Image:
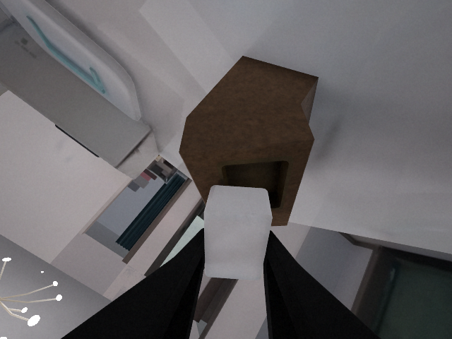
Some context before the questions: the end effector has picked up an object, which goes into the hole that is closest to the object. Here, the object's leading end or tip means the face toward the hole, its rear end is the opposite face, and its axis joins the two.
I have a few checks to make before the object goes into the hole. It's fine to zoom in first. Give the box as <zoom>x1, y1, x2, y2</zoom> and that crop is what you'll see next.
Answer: <zoom>120, 90, 330, 300</zoom>
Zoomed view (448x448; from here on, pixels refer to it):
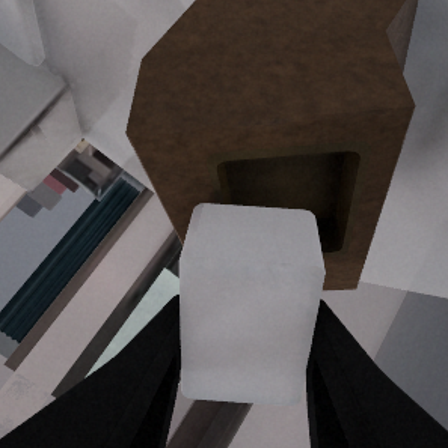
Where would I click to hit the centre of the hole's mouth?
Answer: (286, 215)
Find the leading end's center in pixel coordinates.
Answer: (247, 277)
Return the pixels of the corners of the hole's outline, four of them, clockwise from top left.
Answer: (209, 162), (362, 149), (341, 253), (237, 258)
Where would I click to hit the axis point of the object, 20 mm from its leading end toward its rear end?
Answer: (244, 334)
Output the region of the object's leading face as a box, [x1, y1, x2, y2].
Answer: [189, 199, 316, 341]
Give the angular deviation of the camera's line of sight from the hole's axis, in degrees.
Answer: 59.7°
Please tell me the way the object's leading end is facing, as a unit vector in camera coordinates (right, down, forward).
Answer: [0.09, -0.49, 0.87]
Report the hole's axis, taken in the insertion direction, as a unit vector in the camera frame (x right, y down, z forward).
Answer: [0.01, -0.80, 0.60]
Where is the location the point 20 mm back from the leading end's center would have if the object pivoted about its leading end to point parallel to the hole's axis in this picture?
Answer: (249, 349)
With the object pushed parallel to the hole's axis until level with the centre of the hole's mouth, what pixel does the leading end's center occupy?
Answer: (246, 235)
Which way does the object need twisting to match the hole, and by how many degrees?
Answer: Counterclockwise, 8.2°
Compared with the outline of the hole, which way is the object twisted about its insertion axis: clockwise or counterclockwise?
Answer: It's twisted clockwise.
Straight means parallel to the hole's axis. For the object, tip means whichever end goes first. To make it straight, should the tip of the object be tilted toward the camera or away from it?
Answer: The tip should be tilted 23.8° toward the camera.
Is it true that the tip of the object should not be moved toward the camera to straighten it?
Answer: No
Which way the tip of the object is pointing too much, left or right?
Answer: It points too much to the right.
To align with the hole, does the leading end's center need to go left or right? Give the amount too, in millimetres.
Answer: Right, 12.7 mm
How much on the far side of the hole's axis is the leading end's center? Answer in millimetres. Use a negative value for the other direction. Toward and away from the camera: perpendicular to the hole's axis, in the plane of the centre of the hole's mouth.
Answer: 11.1
